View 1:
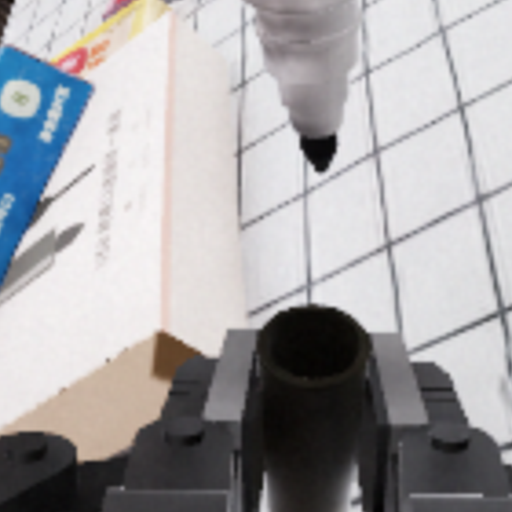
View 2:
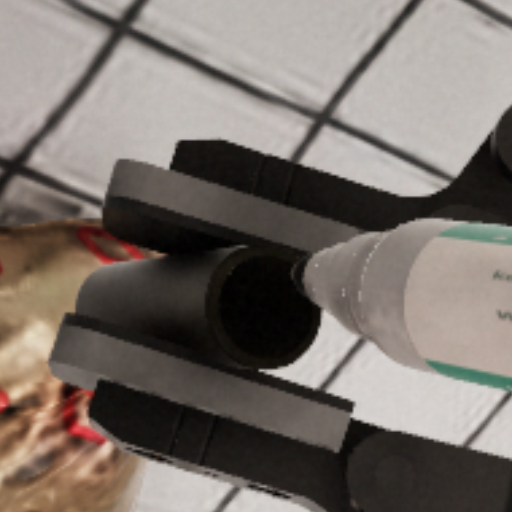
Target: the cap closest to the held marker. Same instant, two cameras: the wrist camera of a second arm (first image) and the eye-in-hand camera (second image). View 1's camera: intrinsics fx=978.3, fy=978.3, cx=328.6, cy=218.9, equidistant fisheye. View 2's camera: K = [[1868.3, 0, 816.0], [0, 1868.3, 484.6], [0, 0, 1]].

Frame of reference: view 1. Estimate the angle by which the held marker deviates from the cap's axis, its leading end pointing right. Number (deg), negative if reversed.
5.9
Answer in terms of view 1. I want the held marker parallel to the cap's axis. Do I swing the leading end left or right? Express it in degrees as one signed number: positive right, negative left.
-5.9
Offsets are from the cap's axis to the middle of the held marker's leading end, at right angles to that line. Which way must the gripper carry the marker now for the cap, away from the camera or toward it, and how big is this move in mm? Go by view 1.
Toward the camera, 9.0 mm.
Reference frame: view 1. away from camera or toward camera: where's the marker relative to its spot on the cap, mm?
away from camera, 9.0 mm
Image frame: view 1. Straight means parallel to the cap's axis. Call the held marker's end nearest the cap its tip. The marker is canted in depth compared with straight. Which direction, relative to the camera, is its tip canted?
Away from the camera
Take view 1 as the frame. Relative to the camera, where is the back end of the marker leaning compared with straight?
Toward the camera
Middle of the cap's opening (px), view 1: [313, 342]
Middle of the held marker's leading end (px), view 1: [321, 171]
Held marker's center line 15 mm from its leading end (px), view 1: [312, 74]
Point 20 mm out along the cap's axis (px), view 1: [317, 233]
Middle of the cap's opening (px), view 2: [267, 307]
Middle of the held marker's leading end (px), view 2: [295, 272]
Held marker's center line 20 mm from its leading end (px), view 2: [385, 287]
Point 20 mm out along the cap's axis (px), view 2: [348, 305]
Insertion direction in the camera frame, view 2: [-0.69, -0.05, 0.72]
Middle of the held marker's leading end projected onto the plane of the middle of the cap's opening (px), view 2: [204, 277]
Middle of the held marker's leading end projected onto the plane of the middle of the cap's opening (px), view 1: [317, 297]
